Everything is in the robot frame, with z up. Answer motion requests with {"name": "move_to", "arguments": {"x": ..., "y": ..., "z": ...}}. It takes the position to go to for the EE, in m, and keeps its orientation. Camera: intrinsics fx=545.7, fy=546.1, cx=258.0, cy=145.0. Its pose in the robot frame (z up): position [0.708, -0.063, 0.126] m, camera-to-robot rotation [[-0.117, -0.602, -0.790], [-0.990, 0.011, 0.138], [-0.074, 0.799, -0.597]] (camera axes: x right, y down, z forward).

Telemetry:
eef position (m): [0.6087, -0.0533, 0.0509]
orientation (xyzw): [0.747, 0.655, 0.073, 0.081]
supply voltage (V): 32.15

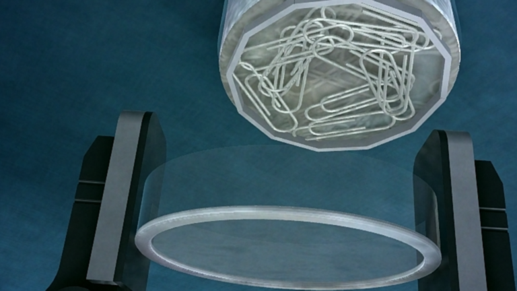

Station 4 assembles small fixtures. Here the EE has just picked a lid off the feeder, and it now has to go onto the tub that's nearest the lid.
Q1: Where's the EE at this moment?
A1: [0.6087, -0.0533, 0.0509]
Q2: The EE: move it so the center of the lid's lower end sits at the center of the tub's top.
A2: {"name": "move_to", "arguments": {"x": 0.6099, "y": -0.0640, "z": 0.0178}}
